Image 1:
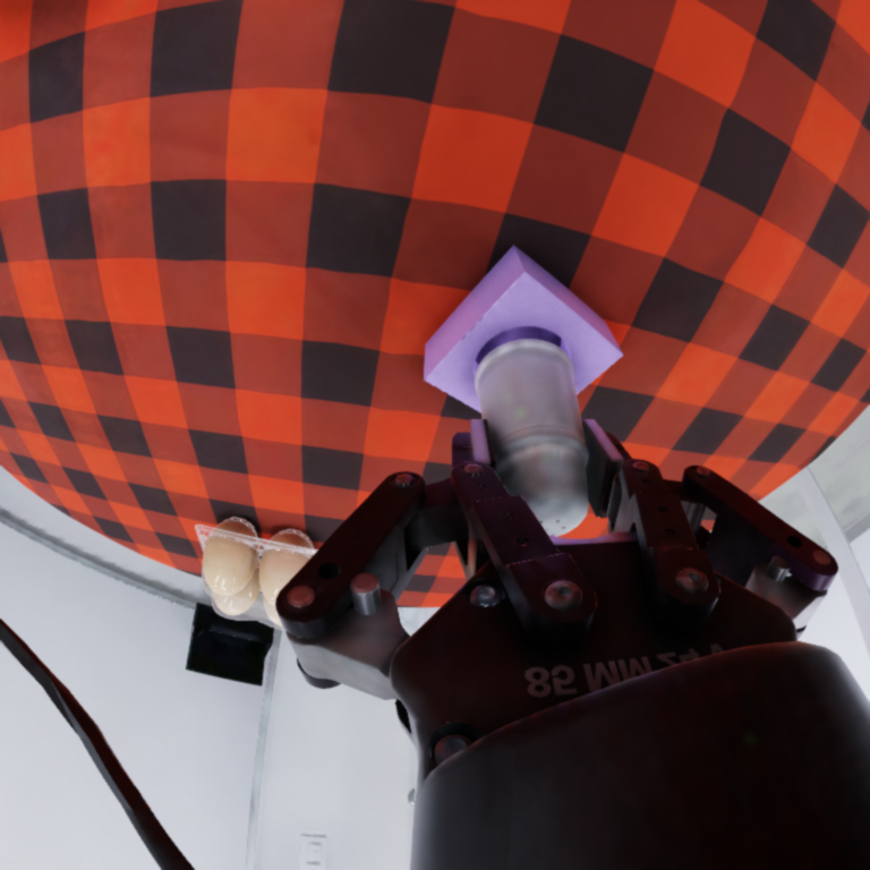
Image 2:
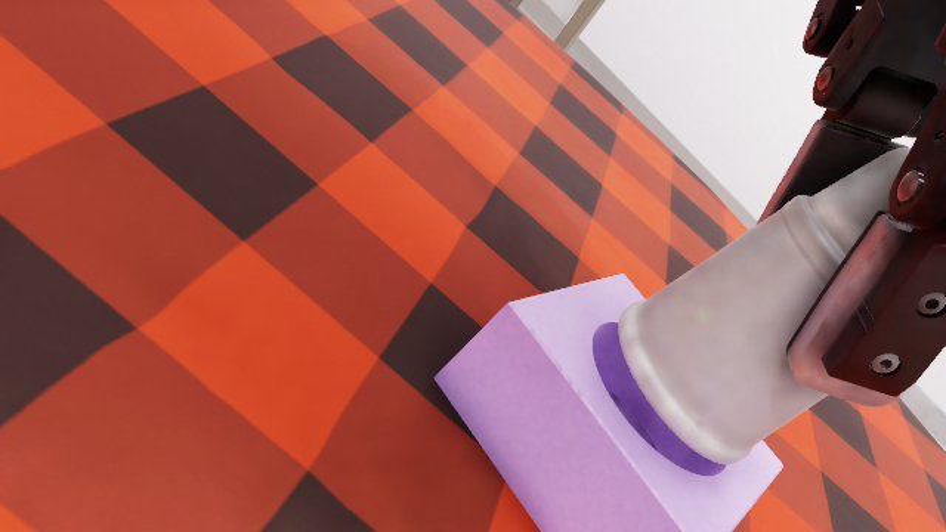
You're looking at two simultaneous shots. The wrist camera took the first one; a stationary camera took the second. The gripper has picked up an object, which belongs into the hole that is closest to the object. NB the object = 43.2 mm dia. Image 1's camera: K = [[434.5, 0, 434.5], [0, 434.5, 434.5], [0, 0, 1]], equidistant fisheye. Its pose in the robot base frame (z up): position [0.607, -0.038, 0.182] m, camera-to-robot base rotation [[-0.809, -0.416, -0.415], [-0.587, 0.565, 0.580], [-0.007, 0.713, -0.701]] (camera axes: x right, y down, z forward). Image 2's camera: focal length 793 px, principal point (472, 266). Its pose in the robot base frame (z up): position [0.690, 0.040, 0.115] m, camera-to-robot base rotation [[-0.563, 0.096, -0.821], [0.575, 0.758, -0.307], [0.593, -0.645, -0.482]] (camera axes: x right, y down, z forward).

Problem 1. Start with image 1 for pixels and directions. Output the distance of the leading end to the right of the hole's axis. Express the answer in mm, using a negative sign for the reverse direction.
-0.5
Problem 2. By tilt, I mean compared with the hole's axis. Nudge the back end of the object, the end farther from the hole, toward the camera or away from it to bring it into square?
Toward the camera
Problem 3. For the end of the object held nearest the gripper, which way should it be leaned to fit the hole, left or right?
right
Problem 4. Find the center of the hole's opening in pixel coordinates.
(523, 368)
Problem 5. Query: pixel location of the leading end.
(524, 377)
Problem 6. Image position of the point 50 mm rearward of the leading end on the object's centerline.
(540, 472)
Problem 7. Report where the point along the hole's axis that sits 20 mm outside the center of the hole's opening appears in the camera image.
(530, 398)
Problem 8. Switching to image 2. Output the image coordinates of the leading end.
(679, 383)
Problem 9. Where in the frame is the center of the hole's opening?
(661, 394)
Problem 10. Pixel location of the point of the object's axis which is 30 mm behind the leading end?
(785, 311)
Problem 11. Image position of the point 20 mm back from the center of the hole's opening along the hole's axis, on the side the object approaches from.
(723, 345)
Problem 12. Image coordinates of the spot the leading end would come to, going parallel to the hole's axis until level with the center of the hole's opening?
(662, 396)
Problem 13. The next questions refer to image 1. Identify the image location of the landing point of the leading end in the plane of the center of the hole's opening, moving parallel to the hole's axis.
(522, 369)
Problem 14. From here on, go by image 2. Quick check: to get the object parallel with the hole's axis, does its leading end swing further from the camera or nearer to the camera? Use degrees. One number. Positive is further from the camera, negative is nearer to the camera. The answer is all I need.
1.8
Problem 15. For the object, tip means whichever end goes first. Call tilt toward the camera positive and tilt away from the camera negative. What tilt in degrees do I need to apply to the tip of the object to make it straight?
-1.8°
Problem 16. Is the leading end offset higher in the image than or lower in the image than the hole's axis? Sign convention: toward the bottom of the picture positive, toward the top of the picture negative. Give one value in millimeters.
0.6
